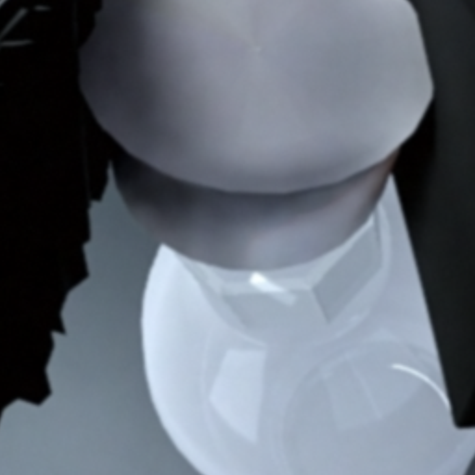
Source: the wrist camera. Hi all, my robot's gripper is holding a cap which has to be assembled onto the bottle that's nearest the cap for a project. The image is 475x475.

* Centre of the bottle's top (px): (266, 193)
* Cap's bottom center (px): (250, 147)
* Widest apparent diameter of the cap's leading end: 278 px
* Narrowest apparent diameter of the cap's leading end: 221 px
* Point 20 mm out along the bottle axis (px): (219, 93)
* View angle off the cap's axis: 38°
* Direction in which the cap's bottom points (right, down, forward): [0.00, 0.67, 0.74]
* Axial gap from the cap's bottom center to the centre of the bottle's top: 6 mm
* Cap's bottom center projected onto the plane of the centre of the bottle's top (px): (262, 172)
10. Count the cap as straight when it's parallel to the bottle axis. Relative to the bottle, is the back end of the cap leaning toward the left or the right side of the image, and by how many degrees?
Toward the right side, 17 degrees
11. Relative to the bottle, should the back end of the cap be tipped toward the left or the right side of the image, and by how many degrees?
Toward the left side, 17 degrees
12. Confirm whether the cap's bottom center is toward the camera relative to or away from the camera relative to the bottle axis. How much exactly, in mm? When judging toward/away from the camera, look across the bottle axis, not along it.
3 mm away
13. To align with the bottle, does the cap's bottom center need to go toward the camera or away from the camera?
Toward
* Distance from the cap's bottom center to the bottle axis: 3 mm
